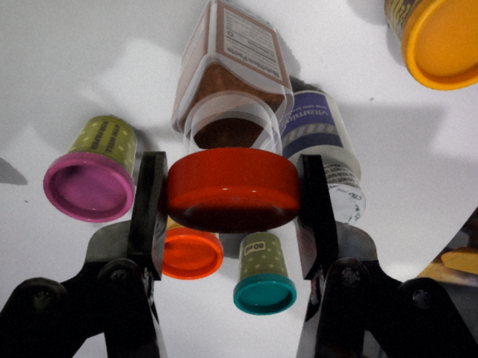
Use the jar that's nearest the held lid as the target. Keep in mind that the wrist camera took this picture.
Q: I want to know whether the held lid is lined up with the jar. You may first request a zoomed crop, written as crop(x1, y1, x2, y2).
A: crop(130, 40, 360, 270)
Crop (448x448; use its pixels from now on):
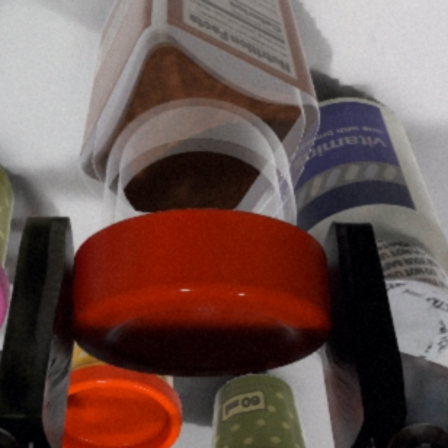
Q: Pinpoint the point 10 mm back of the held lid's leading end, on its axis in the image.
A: (201, 321)
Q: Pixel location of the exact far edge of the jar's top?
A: (201, 295)
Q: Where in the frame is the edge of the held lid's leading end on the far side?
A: (202, 313)
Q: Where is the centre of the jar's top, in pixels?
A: (199, 223)
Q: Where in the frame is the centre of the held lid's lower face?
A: (200, 267)
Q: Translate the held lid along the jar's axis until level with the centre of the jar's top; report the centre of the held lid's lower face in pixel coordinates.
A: (199, 211)
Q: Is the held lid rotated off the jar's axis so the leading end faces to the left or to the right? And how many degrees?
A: right, 1°
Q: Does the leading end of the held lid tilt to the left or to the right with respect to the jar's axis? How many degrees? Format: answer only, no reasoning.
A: right, 1°
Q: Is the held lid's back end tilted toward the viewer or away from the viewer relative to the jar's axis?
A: away
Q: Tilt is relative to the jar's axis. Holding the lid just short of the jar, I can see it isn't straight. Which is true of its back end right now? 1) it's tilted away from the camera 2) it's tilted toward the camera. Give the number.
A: 1
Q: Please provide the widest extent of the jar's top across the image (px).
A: 195 px
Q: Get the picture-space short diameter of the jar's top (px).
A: 155 px
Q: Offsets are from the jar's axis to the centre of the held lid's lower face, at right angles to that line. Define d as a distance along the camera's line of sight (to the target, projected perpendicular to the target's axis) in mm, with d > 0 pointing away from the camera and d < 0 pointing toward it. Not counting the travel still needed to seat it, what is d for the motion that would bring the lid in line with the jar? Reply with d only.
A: 3.0
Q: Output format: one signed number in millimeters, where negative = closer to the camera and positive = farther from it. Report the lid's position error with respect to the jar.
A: -3.0
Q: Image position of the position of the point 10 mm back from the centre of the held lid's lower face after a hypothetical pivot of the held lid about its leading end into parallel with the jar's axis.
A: (201, 307)
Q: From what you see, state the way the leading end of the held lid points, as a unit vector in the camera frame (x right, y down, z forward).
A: [-0.01, -0.91, 0.41]
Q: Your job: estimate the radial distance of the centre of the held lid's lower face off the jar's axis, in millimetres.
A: 3.0 mm
